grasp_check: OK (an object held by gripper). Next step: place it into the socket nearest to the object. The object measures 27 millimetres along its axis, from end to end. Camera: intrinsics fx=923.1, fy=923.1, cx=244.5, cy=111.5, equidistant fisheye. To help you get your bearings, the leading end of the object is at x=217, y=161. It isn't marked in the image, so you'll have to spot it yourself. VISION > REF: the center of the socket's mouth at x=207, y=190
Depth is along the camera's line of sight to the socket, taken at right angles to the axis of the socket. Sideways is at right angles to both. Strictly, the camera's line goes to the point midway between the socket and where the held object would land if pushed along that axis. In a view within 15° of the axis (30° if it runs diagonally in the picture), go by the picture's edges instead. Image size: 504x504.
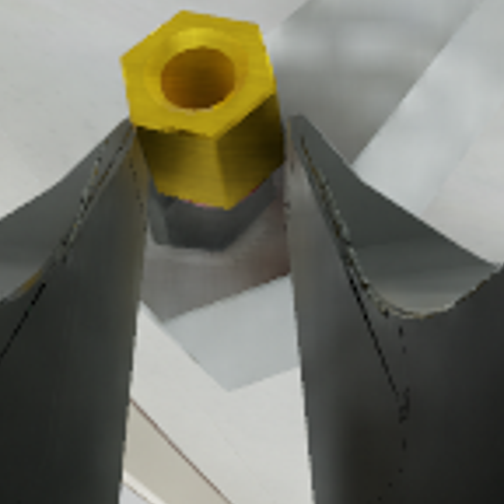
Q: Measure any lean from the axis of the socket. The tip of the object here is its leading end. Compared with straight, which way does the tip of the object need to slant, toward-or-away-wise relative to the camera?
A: Toward the camera
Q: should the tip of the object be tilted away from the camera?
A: no
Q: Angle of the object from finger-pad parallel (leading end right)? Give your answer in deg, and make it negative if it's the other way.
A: 5
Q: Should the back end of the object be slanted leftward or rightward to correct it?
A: It should be slanted leftward.
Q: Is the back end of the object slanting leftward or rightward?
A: It slants rightward.
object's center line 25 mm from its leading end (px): x=198, y=77
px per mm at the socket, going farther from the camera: 4.3
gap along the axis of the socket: 6.8 mm
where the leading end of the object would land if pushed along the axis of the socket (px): x=230, y=182
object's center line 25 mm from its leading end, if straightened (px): x=161, y=71
